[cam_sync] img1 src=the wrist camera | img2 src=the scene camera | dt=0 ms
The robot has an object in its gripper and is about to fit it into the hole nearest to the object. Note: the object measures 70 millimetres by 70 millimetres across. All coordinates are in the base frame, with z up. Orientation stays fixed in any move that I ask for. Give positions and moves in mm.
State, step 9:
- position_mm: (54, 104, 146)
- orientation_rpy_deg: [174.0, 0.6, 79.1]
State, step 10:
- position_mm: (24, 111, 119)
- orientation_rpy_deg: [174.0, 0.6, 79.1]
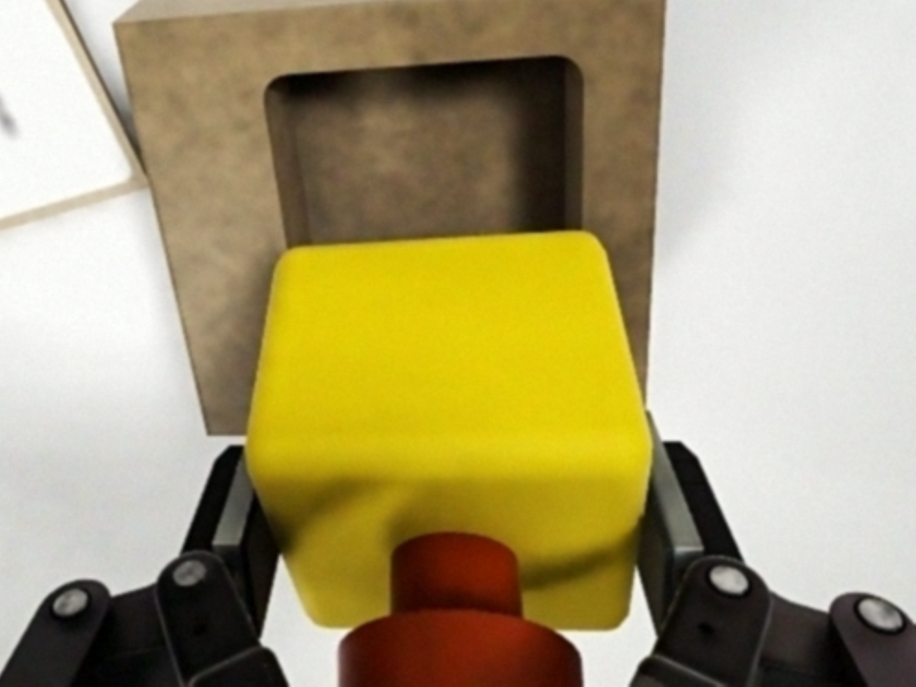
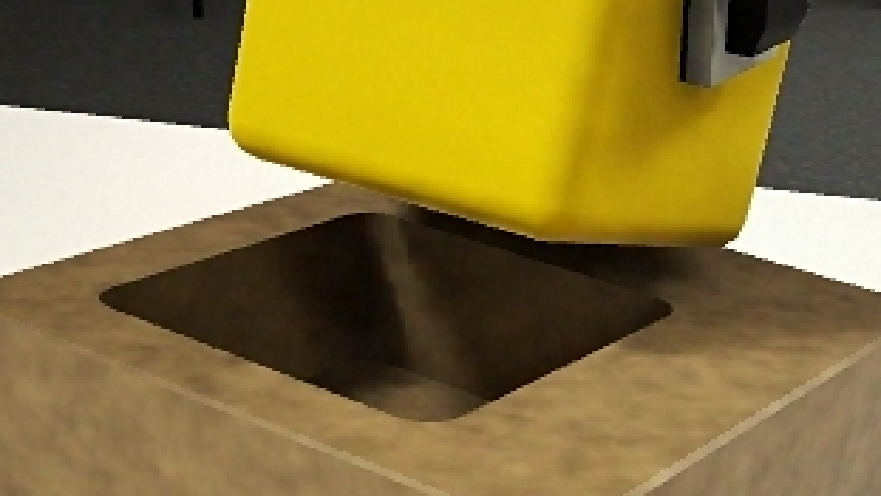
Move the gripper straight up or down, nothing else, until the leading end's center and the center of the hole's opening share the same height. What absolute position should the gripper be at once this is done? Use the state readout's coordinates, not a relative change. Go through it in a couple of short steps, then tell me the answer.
Now at (24, 111, 119)
Move by (0, 0, -10)
x: 24 + 0 = 24
y: 111 + 0 = 111
z: 119 - 10 = 109
So: (24, 111, 109)
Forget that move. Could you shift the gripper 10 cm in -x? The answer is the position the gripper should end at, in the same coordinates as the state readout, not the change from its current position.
(-76, 111, 119)
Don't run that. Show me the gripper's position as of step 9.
(54, 104, 146)
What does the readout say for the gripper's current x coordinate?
24
